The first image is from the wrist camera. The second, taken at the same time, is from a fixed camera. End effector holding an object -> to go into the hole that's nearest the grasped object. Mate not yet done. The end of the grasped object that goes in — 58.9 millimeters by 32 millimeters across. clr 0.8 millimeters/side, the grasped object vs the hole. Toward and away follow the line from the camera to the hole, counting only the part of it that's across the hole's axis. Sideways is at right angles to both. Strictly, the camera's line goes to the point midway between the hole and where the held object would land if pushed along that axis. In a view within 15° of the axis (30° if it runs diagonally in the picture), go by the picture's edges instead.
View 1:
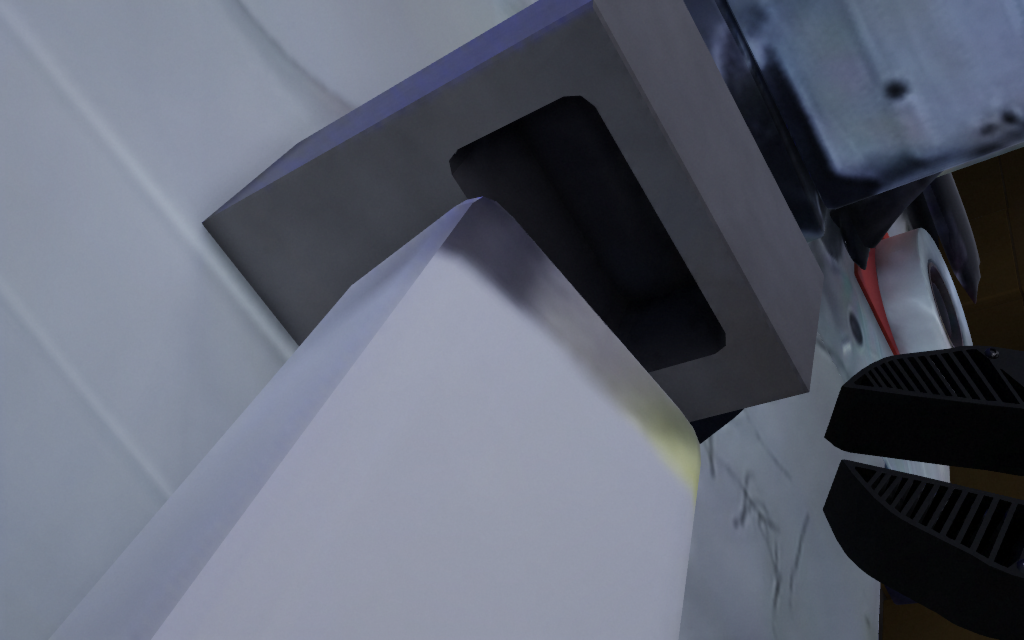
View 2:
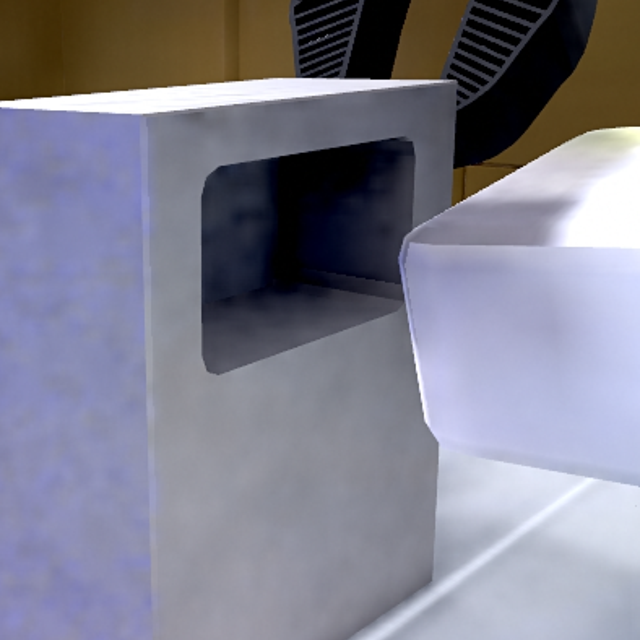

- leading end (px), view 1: (535, 354)
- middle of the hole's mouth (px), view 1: (588, 254)
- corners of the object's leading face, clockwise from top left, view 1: (372, 285), (496, 190), (699, 425), (566, 492)
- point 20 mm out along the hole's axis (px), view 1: (559, 310)
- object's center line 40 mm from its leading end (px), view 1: (467, 513)
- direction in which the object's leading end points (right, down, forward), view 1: [0.25, -0.50, 0.83]
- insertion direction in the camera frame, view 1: [0.33, -0.56, 0.76]
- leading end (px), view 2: (499, 277)
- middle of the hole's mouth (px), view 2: (318, 247)
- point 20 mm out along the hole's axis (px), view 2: (420, 262)
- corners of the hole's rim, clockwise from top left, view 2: (199, 169), (416, 134), (409, 307), (202, 381)
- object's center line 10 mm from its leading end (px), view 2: (563, 279)
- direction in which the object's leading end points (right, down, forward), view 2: [-0.66, -0.06, 0.75]
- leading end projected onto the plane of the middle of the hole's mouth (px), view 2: (318, 249)
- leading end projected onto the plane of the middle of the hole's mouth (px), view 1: (586, 254)

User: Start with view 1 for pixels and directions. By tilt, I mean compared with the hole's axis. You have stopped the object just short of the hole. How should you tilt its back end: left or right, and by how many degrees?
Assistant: Left, 3°

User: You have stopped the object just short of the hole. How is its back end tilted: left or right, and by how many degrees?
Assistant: Right, 3°

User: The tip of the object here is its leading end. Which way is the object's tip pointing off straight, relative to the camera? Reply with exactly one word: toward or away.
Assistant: away

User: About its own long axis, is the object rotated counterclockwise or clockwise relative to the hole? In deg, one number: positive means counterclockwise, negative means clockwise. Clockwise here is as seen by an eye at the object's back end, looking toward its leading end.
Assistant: 10

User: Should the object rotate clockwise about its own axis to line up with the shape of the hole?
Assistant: yes

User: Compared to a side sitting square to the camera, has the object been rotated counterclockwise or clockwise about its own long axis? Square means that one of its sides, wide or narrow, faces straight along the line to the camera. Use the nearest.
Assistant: clockwise

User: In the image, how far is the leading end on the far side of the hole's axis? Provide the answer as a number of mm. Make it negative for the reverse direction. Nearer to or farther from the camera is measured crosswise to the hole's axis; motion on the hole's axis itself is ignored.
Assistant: 0.4

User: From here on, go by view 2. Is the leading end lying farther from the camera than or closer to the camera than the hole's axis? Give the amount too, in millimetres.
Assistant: farther, 0.1 mm

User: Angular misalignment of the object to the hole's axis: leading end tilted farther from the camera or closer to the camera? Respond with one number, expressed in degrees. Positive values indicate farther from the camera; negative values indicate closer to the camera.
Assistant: 3
